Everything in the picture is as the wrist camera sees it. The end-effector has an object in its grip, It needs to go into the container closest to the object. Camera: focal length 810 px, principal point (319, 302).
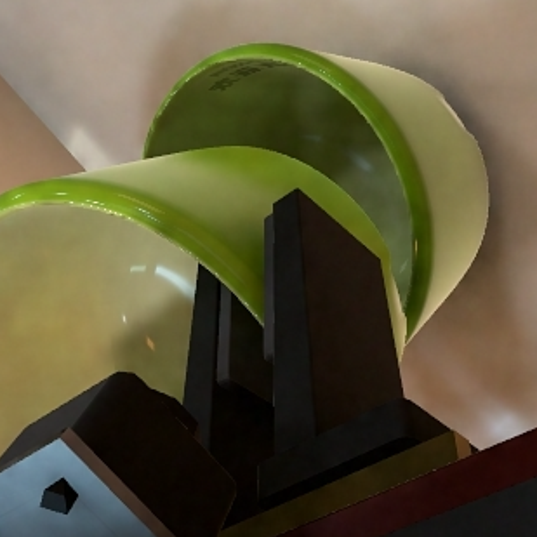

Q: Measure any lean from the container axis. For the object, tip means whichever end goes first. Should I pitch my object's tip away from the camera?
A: No.
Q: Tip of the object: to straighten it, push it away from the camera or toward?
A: Toward
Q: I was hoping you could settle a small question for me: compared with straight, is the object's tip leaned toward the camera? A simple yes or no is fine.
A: No
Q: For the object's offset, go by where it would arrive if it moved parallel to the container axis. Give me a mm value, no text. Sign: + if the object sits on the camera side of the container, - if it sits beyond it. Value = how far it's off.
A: 1.8
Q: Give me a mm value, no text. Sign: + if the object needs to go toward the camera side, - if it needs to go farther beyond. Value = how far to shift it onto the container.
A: -1.8
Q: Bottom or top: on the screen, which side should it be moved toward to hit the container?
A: top
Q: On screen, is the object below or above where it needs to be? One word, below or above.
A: below
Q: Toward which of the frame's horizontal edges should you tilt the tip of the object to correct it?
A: Toward the bottom edge
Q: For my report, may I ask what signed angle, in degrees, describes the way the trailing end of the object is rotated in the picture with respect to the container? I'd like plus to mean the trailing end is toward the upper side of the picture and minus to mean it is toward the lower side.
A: -10°
